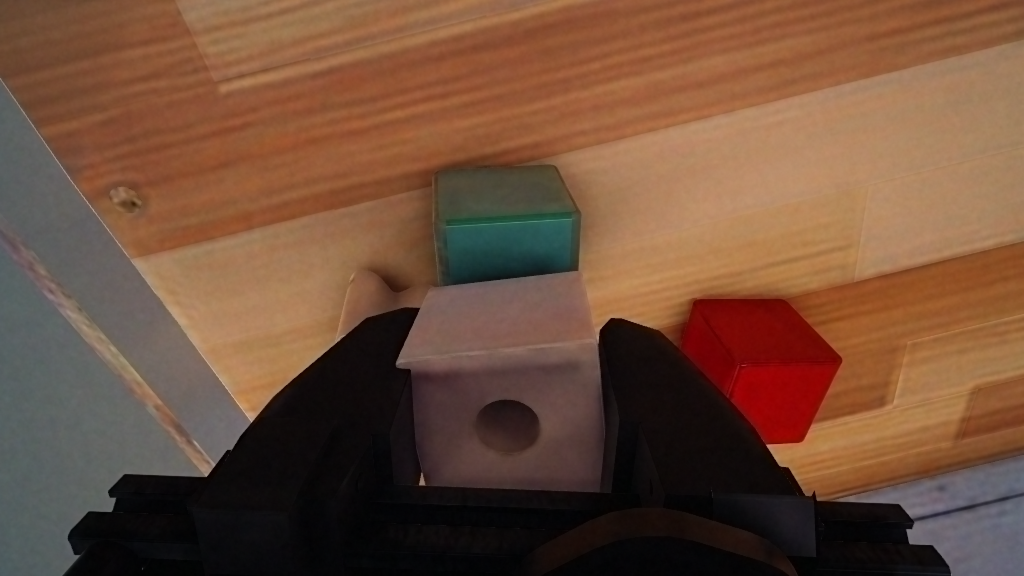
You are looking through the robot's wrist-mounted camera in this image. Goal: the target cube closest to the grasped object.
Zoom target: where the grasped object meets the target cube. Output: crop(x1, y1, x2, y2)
crop(270, 130, 710, 570)
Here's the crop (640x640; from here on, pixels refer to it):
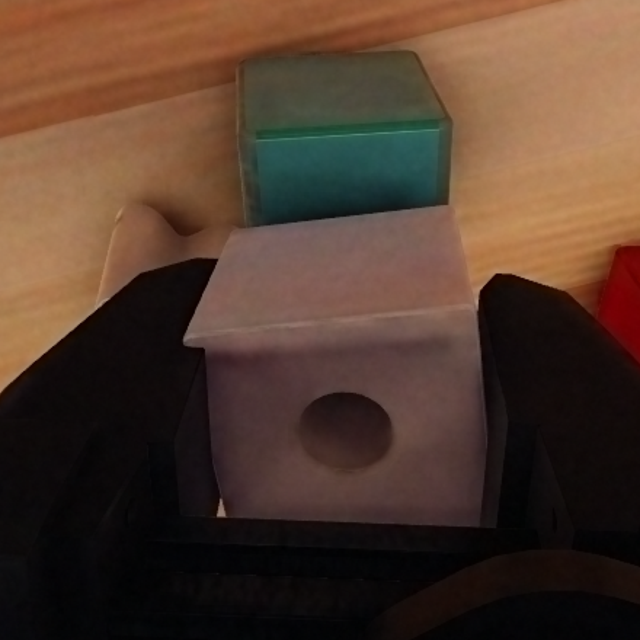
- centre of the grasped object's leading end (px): (354, 310)
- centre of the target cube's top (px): (349, 221)
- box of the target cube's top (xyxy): [238, 121, 455, 312]
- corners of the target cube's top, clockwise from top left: (238, 134), (455, 121), (444, 296), (255, 312)
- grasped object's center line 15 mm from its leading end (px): (350, 370)
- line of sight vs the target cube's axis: 32.6°
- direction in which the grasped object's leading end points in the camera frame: [0.04, -0.40, 0.92]
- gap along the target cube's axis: 8 mm
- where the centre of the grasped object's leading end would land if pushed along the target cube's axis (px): (347, 275)
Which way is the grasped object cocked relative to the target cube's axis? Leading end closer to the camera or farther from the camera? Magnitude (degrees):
10.6° farther
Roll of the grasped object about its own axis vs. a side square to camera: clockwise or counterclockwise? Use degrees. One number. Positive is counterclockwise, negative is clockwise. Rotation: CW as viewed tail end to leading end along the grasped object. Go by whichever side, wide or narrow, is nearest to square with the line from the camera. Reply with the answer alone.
11.1
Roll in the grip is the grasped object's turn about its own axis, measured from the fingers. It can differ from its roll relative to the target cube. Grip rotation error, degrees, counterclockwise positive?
+8.9°
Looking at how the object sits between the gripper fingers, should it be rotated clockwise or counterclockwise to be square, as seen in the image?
Clockwise
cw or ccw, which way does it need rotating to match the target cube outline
cw
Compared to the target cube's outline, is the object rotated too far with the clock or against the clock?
against
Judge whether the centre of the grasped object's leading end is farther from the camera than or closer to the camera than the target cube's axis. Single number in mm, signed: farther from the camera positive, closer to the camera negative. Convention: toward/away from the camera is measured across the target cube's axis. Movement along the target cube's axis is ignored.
9
